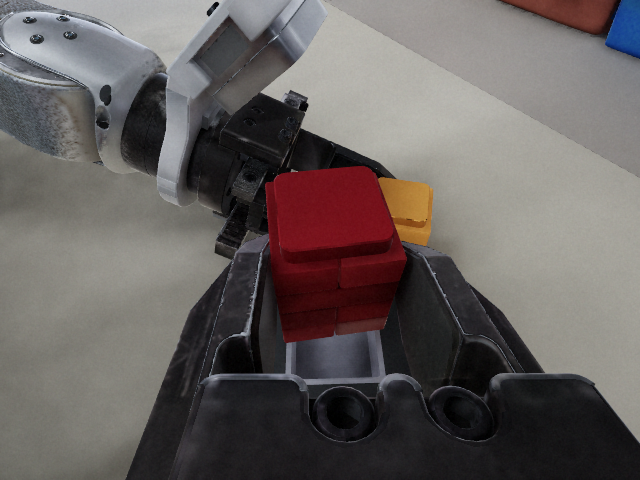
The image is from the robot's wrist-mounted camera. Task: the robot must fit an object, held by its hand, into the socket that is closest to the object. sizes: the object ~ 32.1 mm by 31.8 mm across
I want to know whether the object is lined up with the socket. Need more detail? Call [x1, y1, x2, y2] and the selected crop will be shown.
[240, 200, 490, 450]
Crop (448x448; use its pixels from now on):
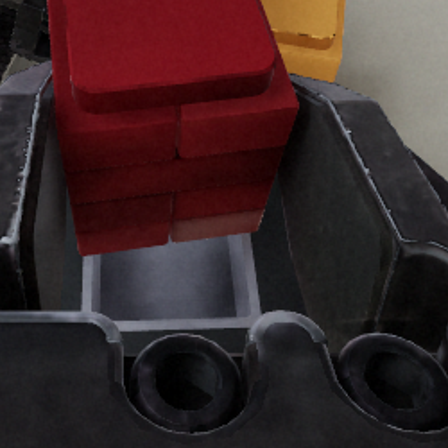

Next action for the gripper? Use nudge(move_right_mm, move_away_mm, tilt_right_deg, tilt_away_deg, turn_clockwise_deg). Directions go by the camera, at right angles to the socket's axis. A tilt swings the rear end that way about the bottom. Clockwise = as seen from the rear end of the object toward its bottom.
nudge(2.6, -2.8, -1, 0, 7)

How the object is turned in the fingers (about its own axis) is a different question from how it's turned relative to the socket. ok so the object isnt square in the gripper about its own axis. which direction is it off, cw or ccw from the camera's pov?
ccw

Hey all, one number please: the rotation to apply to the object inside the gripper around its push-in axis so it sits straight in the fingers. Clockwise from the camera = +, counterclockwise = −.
8°

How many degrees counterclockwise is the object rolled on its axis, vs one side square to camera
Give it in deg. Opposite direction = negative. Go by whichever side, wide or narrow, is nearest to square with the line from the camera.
11

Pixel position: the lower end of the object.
(156, 167)

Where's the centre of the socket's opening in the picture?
(167, 243)

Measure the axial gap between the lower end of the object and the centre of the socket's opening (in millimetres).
29.0

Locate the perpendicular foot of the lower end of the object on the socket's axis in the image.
(169, 180)

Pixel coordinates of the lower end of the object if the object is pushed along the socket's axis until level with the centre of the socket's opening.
(156, 231)

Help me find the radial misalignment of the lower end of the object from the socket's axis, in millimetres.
3.8
